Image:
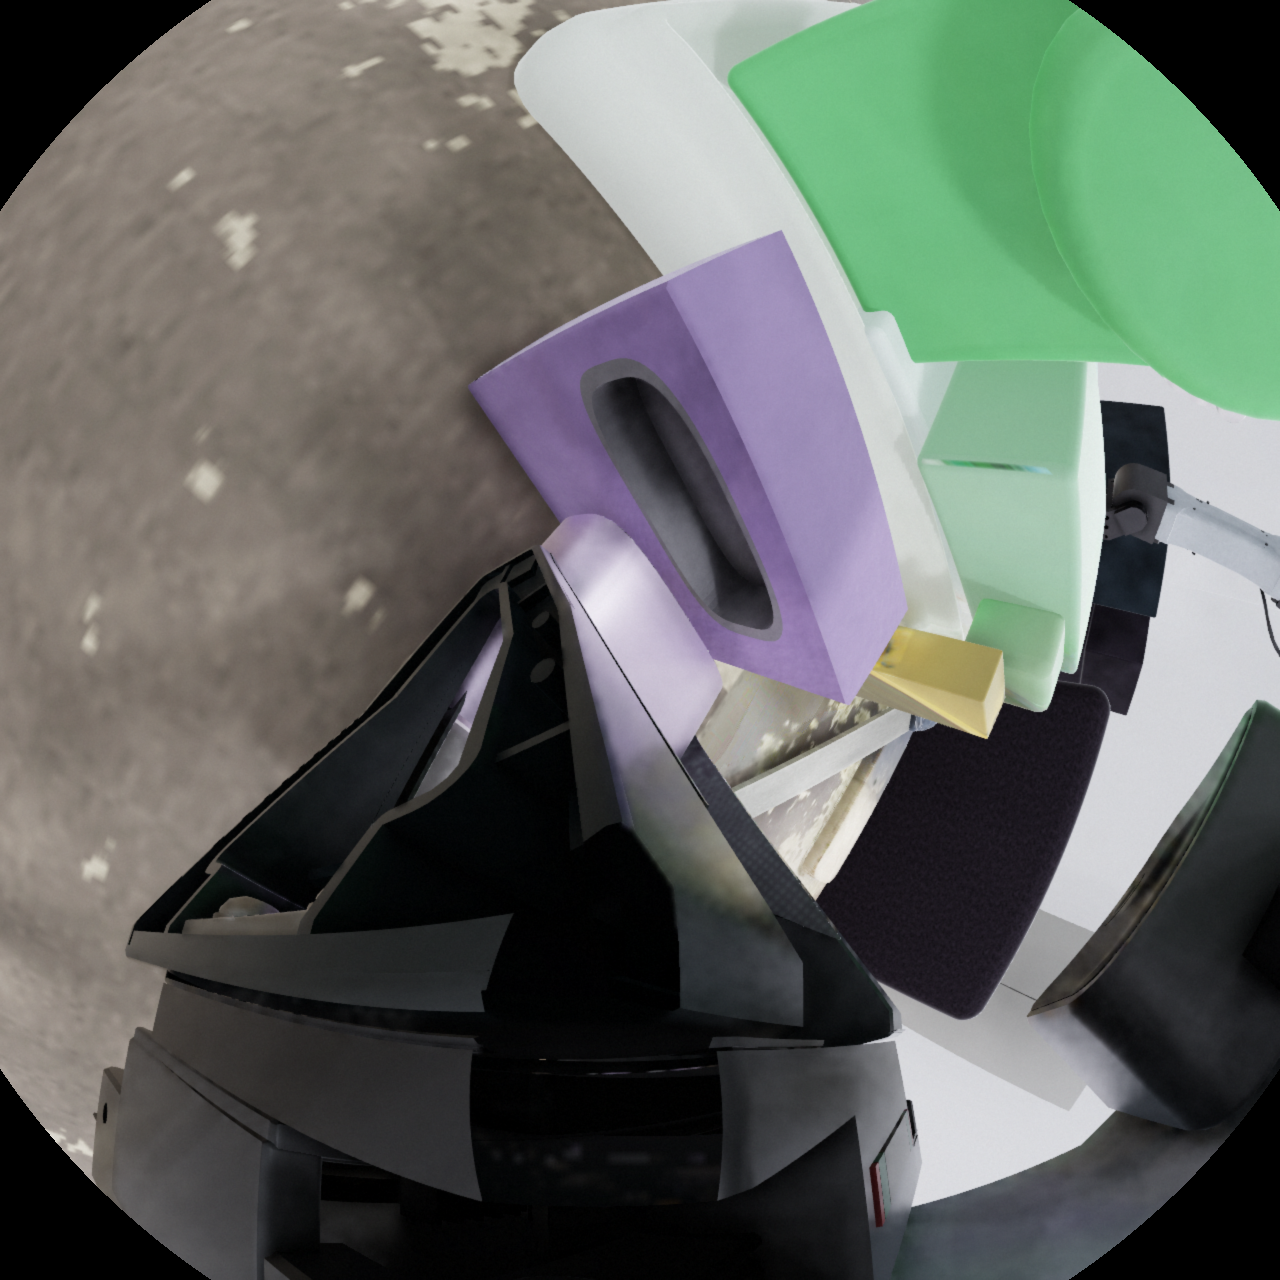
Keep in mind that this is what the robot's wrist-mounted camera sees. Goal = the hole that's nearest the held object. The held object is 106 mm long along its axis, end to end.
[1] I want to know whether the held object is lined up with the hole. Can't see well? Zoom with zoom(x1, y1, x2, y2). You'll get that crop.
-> zoom(390, 250, 1000, 860)
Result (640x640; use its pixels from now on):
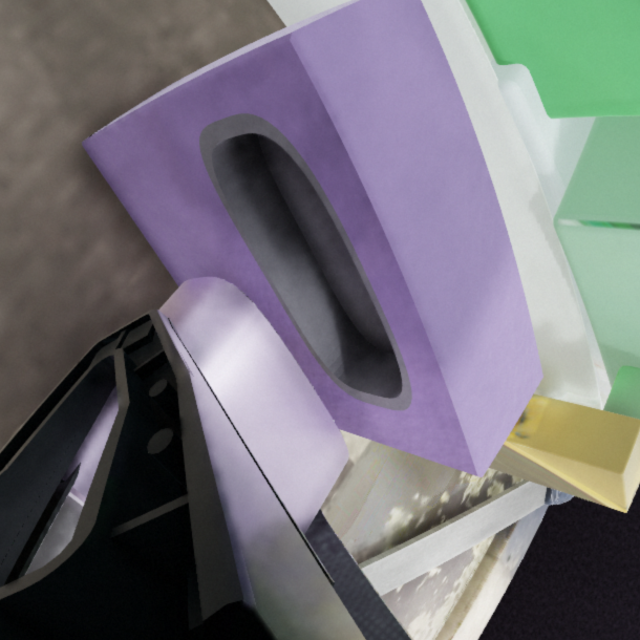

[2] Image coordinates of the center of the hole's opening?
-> (313, 280)

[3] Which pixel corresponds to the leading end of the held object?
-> (275, 374)

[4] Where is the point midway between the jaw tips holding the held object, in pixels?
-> (223, 440)

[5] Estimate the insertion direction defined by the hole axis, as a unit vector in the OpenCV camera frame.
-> [0.64, -0.70, 0.32]

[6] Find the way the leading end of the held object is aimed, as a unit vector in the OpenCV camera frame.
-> [0.52, -0.75, 0.42]

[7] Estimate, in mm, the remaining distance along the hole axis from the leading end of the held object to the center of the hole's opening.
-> 8.9 mm

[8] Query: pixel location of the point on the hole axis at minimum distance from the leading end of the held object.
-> (280, 312)

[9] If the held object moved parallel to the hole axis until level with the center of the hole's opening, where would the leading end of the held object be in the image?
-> (302, 345)

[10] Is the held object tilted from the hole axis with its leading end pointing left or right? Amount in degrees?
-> Left, 6.9°

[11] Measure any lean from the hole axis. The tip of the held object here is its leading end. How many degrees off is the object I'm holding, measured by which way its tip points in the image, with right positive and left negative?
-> -6.9°

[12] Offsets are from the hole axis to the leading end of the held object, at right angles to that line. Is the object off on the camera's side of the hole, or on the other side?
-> the other side

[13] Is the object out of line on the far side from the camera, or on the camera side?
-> On the far side from the camera, 21.7 mm.

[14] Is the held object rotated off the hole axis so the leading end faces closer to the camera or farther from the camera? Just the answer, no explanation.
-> Farther

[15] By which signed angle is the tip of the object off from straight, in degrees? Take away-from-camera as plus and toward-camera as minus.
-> +6.9°
